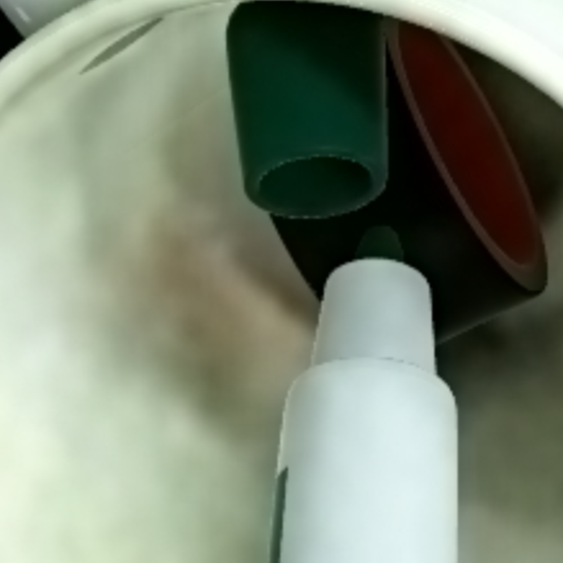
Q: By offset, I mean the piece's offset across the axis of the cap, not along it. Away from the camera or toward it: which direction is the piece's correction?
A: Away from the camera.
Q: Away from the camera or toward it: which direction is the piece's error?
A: Toward the camera.
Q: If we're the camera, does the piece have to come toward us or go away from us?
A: away from us
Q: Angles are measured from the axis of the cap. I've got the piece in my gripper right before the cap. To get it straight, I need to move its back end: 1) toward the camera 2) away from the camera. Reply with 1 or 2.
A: 2
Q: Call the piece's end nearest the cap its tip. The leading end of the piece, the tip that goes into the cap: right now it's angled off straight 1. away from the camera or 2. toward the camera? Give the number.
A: 1
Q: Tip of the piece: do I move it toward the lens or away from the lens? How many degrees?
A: Toward the lens, 9°
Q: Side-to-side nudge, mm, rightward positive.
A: -7.0 mm
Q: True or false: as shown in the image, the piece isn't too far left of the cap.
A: True
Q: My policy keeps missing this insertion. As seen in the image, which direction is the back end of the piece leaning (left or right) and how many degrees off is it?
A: Left, 6 degrees
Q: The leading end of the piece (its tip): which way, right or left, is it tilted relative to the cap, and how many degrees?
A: Right, 6°
